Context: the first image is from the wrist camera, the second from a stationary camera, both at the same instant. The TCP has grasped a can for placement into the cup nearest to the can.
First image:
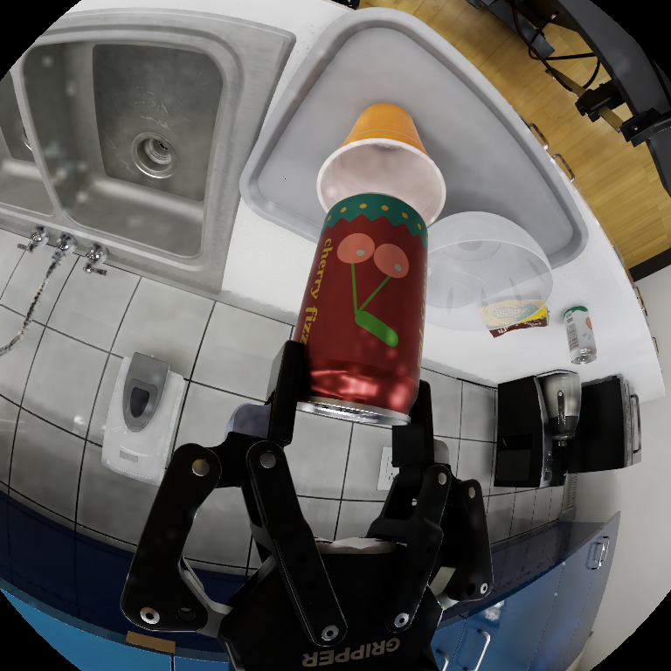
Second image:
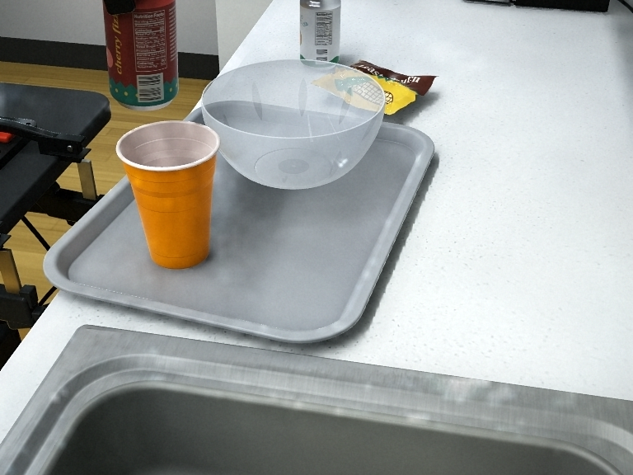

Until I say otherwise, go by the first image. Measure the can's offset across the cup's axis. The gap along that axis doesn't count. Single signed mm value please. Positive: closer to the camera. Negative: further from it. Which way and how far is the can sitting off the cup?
16.2

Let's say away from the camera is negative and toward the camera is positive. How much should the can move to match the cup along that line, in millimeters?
-16.2 mm

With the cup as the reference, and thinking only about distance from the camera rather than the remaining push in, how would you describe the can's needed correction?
Further from the camera

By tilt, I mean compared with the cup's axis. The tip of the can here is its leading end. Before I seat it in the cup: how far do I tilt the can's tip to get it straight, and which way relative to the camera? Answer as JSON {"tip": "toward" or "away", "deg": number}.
{"tip": "away", "deg": 3}

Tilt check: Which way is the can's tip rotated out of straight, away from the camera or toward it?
The tip is rotated 3° toward the camera.

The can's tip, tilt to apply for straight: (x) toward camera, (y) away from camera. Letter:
y

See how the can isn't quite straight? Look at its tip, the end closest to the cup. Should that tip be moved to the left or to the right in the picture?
Left

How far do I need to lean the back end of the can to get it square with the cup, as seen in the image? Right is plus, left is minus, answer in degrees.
2°

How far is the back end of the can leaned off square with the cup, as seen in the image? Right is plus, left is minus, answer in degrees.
-2°
